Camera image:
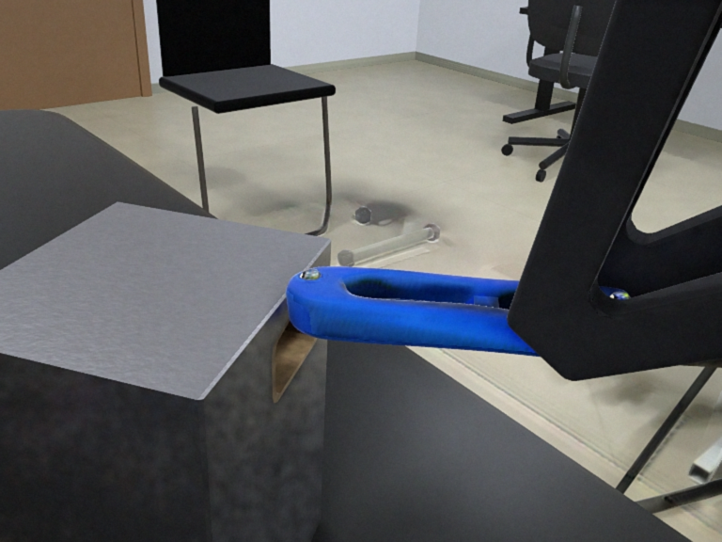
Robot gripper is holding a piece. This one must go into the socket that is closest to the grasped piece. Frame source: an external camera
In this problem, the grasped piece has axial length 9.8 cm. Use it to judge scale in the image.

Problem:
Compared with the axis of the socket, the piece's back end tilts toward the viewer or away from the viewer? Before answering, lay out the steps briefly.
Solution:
Leading end at [290, 296]
30 mm back along its center line: [444, 307]
If it were straight, that would be at [443, 326]
The difference has a component of 1.0 px toward the viewer
At about 0.57 px/mm, that's 1.0 / 0.57 = 1.8 mm
Its back end leans asin(1.8 / 30) = 3° that way, so its leading end points away from the viewer
Answer: Toward

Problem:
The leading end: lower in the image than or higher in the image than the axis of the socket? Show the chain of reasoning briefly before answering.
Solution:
Leading end at [290, 296], socket at [297, 336]
Gap along the axis ≈ 0.9 mm
Pushed straight in, it lands at [285, 295]
Its miss has a component of 38.3 px toward the top of the picture
Scale that way ≈ 4.96 px/mm
Offset = 38.3 / 4.96 = 7.7 mm
Answer: Higher

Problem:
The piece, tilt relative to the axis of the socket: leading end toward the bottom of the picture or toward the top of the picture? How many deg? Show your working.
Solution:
Leading end at [290, 296]
30 mm back along its center line: [444, 307]
If it were straight, that would be at [443, 326]
The difference has a component of 18.7 px toward the top of the picture
At about 5.49 px/mm, that's 18.7 / 5.49 = 3.4 mm
Its back end leans asin(3.4 / 30) = 7° that way, so its leading end points toward the bottom of the picture
Answer: Down, 7°

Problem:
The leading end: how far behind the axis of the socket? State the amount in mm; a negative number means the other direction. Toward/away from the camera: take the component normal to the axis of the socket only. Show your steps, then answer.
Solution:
Leading end at [290, 296], socket at [297, 336]
Gap along the axis ≈ 0.9 mm
Pushed straight in, it lands at [285, 295]
Its miss has a component of 20.0 px toward the viewer
Scale that way ≈ 1.51 px/mm
Offset = 20.0 / 1.51 = 13.2 mm
Answer: -13.2

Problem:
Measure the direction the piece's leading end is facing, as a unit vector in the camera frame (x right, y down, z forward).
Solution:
[-0.96, -0.06, 0.27]
